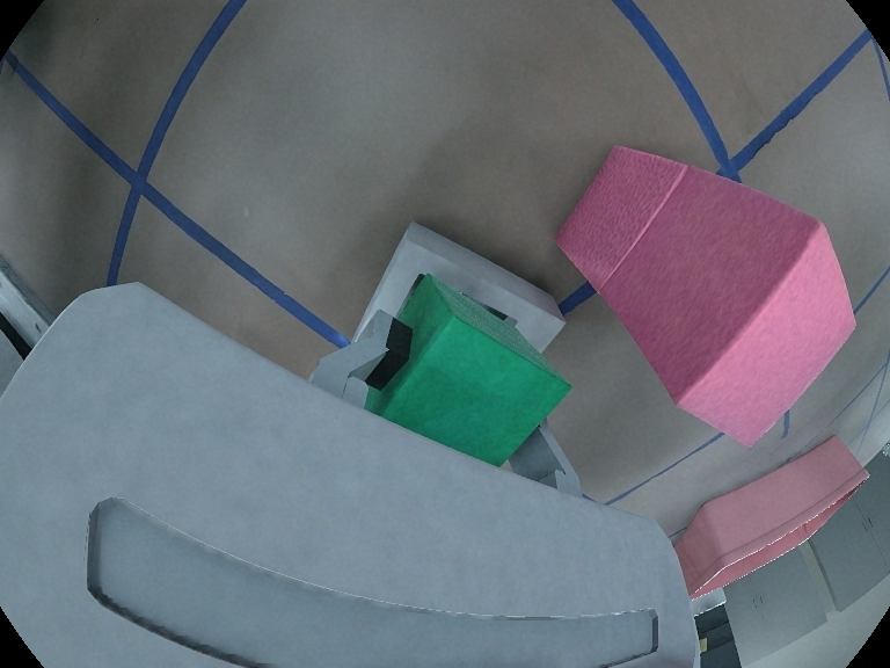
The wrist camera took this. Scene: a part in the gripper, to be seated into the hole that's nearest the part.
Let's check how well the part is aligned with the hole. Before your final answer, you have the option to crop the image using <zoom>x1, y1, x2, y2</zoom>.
<zoom>240, 180, 580, 520</zoom>
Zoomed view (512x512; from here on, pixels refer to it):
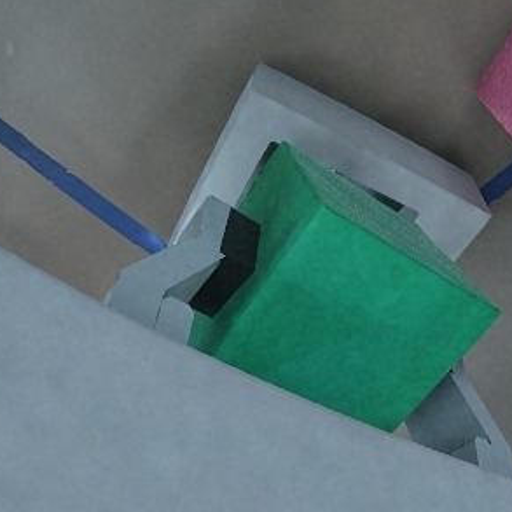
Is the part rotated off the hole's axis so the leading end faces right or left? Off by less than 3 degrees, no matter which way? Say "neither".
left
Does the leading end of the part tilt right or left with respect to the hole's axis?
left
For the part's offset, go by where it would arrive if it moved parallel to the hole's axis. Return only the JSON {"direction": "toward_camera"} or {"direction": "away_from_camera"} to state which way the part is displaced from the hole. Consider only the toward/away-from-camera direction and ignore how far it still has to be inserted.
{"direction": "toward_camera"}
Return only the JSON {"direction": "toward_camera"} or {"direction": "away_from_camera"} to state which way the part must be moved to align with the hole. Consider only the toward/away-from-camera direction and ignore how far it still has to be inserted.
{"direction": "away_from_camera"}
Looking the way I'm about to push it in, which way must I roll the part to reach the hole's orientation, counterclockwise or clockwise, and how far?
Counterclockwise, 7°.
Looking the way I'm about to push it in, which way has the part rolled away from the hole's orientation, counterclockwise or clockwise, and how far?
Clockwise, 7°.
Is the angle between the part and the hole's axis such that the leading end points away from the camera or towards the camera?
away
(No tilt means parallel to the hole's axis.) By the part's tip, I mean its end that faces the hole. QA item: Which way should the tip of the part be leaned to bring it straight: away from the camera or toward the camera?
The tip should be leaned 12° toward the camera.
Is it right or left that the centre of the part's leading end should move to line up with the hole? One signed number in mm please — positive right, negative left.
+0.6
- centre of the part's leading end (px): (302, 259)
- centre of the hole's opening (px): (304, 245)
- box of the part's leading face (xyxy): [183, 138, 419, 359]
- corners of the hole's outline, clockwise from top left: (271, 139), (420, 213), (330, 328), (197, 274)
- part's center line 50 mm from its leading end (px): (336, 365)
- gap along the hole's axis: 20.8 mm
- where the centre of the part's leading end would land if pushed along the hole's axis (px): (302, 218)
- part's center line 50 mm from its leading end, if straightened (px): (300, 403)
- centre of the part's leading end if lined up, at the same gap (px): (304, 287)
